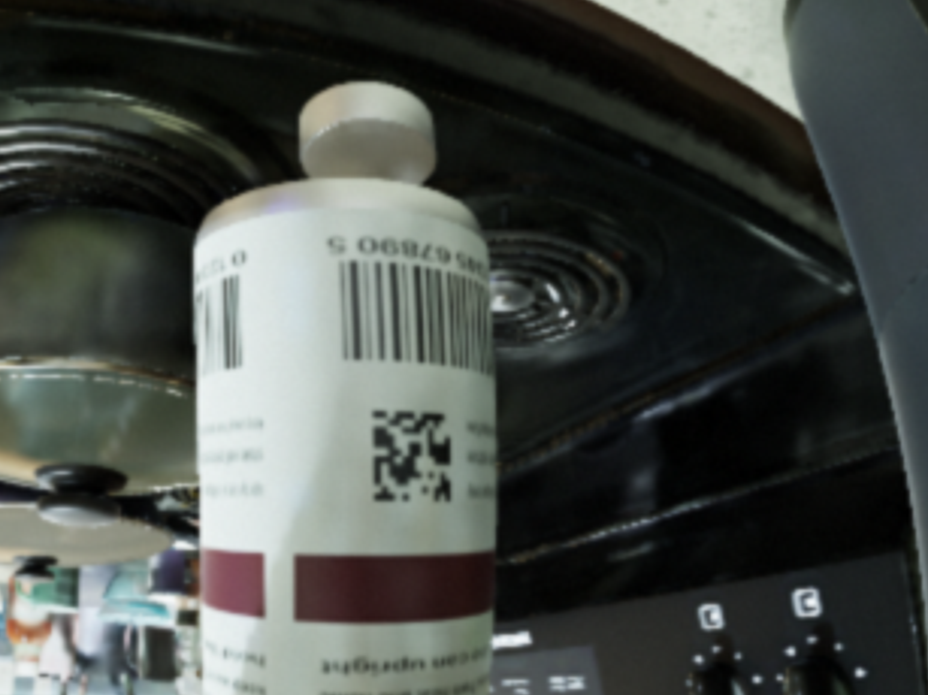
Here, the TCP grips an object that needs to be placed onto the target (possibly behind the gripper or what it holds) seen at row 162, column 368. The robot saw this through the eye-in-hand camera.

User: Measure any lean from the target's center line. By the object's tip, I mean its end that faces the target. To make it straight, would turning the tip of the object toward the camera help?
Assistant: No
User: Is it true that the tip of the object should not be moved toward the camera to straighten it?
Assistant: Yes
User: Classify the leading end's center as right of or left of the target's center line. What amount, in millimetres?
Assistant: Left, 6.1 mm
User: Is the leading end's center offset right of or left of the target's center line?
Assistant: Left
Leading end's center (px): [339, 224]
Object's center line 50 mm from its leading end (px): [348, 494]
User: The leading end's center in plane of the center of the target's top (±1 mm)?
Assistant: No
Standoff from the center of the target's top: 15.2 mm
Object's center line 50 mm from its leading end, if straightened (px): [343, 483]
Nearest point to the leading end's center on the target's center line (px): [372, 225]
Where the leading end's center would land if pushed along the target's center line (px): [336, 162]
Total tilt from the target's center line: 16°
